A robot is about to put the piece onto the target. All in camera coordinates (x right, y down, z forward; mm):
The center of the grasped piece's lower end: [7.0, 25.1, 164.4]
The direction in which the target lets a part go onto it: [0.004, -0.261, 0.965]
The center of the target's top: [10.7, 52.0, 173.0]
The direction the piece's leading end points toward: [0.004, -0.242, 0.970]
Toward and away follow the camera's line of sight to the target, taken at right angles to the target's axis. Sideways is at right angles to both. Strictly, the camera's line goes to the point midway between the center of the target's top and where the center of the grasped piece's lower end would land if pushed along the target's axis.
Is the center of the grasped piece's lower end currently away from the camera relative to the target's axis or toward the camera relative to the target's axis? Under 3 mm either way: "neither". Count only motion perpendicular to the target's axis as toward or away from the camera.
toward
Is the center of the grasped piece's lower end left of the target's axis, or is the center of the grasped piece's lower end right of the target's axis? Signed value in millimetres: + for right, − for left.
-1
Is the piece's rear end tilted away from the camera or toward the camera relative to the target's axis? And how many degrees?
1° toward
